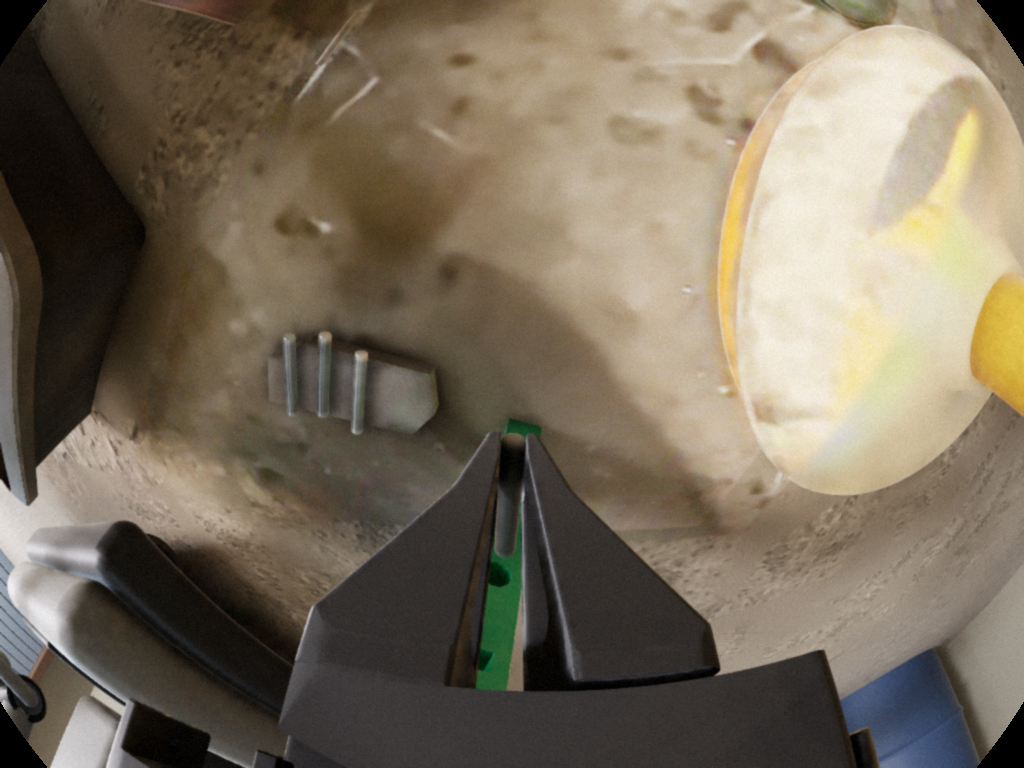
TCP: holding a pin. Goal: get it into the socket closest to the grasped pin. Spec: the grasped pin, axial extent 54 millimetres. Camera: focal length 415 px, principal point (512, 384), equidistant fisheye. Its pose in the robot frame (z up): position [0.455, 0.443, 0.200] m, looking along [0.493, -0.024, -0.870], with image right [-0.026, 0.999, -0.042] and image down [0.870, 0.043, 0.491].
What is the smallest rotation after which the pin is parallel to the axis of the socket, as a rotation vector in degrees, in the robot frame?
[-1, -3, -10]
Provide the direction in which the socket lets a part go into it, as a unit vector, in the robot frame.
[0.98, -0.21, 0.00]
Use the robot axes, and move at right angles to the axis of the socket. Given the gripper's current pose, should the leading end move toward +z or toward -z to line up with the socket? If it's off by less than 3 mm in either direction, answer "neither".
neither
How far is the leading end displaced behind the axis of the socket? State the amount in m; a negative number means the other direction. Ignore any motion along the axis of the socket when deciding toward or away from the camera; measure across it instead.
-0.0003
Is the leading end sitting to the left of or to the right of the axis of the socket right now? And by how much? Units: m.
left, 0.0005 m
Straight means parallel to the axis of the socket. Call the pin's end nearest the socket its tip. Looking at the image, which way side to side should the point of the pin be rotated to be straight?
Left
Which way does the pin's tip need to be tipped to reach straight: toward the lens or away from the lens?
Toward the lens, by 6°.
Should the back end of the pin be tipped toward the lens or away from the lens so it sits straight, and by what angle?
Away from the lens, 6°
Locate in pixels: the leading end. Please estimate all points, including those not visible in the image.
(504, 552)
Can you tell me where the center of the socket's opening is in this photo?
(497, 574)
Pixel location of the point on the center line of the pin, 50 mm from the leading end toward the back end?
(512, 450)
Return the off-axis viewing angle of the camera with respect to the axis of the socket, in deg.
35 degrees
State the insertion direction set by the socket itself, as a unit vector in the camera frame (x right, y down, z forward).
[-0.24, 0.84, 0.49]
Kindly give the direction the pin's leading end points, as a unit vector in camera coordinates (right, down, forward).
[-0.06, 0.84, 0.55]
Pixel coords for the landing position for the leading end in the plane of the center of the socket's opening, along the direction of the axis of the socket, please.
(495, 574)
